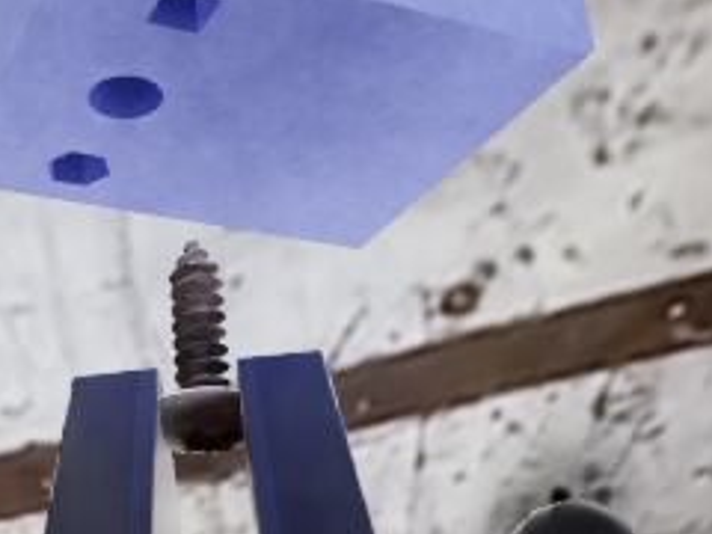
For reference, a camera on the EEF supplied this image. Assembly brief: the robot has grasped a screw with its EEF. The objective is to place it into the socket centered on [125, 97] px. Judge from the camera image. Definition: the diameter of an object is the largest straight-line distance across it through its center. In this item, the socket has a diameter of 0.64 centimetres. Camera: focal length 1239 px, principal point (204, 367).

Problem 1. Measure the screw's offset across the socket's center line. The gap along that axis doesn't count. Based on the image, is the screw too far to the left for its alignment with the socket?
No
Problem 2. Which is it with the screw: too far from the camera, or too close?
Too close to the camera, 1.9 mm.
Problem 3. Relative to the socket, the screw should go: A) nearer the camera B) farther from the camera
B
